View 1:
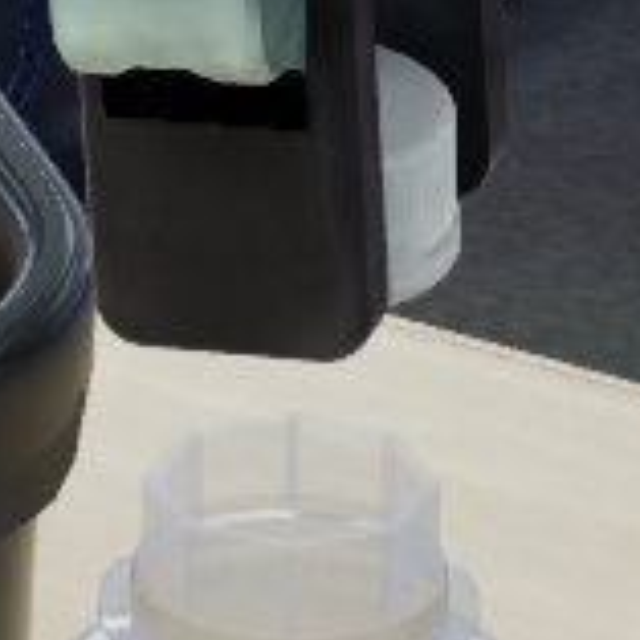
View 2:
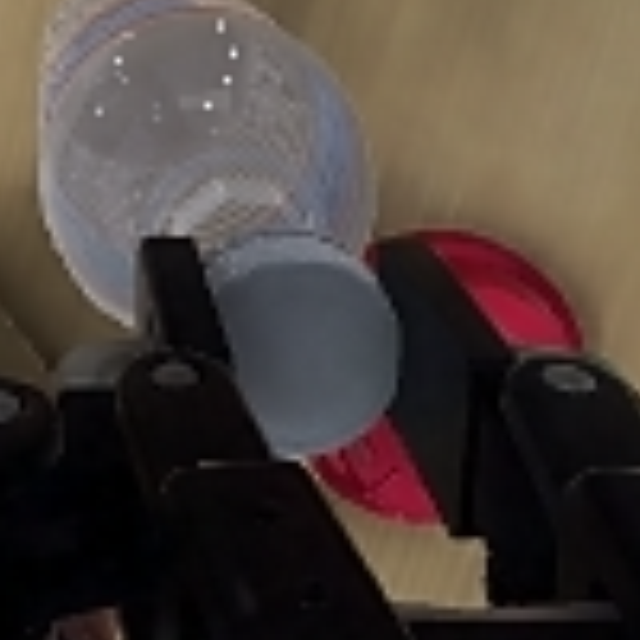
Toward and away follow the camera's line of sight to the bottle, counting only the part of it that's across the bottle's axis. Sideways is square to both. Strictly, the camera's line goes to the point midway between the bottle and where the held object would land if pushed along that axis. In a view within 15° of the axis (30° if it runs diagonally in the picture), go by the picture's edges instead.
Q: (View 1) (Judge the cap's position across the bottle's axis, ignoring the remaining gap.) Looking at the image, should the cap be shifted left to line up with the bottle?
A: No
